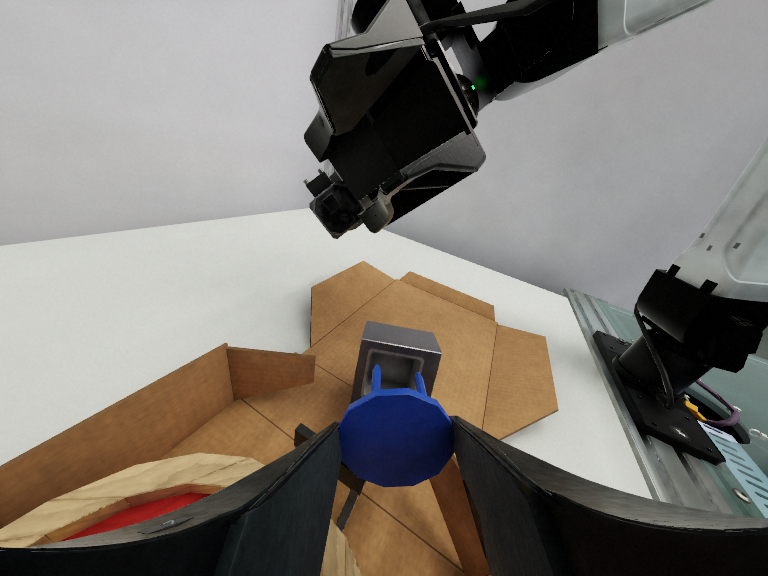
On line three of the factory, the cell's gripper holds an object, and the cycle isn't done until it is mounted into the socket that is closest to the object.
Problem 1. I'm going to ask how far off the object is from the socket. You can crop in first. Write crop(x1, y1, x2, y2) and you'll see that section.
crop(300, 310, 480, 490)
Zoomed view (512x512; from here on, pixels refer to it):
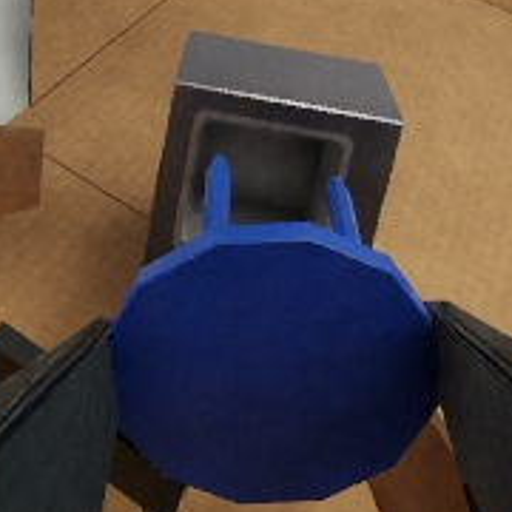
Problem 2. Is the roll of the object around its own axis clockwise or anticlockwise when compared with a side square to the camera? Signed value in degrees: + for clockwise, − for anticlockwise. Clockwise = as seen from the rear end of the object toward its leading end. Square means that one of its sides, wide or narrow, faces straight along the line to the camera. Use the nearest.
13.9
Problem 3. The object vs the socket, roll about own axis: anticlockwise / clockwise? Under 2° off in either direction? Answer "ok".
ok
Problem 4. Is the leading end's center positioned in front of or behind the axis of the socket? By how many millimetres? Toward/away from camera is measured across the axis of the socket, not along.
5 mm in front
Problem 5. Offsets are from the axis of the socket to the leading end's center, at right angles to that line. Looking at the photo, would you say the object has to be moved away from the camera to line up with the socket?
Yes
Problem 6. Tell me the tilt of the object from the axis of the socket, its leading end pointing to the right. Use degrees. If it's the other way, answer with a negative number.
-1.4
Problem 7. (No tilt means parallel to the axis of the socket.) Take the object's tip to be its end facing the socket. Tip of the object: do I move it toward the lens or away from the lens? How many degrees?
Away from the lens, 3.7°
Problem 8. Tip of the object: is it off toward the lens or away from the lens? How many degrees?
Toward the lens, 3.7°
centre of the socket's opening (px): x=260, y=193
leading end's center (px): x=265, y=218
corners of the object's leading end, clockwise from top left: x=213, y=152, x=342, y=174, x=313, y=280, x=190, y=260
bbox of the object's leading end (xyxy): [190, 152, 342, 280]
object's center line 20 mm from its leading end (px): x=268, y=292
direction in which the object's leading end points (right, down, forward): [0.01, -0.27, 0.96]
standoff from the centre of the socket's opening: 16 mm
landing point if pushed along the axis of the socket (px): x=264, y=175
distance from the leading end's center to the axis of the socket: 5 mm
